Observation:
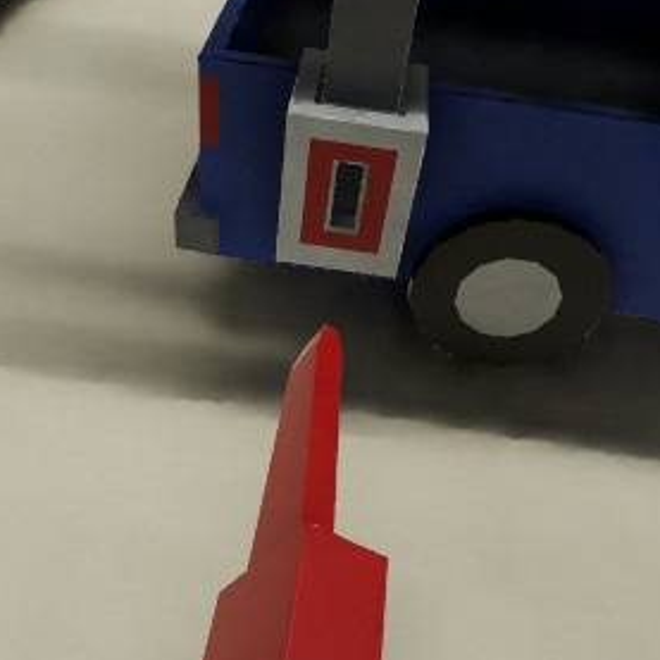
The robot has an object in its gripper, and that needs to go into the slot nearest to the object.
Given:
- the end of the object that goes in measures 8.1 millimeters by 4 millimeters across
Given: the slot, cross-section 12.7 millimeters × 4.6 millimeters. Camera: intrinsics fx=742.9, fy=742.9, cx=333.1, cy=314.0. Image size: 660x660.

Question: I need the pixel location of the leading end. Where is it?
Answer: (320, 338)

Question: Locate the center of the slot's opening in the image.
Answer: (346, 199)

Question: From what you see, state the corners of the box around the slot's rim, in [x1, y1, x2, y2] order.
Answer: [327, 162, 367, 233]

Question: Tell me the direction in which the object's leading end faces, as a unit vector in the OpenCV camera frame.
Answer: [0.11, -0.67, 0.73]

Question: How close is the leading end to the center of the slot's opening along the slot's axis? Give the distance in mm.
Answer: 32 mm

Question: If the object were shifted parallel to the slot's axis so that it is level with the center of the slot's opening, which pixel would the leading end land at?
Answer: (342, 208)

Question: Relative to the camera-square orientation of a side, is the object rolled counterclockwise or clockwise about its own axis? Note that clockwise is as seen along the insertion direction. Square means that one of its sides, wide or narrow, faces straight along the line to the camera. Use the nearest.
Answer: clockwise

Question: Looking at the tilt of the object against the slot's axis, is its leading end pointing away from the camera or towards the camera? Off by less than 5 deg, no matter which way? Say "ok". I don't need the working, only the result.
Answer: ok

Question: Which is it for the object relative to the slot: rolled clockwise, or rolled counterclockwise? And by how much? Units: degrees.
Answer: clockwise, 26 deg

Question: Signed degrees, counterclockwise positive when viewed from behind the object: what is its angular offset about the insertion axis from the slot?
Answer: -26

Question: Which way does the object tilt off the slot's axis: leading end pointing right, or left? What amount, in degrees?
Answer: right, 1 deg

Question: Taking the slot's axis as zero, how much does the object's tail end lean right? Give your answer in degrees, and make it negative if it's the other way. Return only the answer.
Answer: -1

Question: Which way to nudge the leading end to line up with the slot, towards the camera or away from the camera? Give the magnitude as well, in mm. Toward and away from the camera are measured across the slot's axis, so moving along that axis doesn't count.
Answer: towards, 2 mm

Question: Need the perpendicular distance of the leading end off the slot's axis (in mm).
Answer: 2 mm
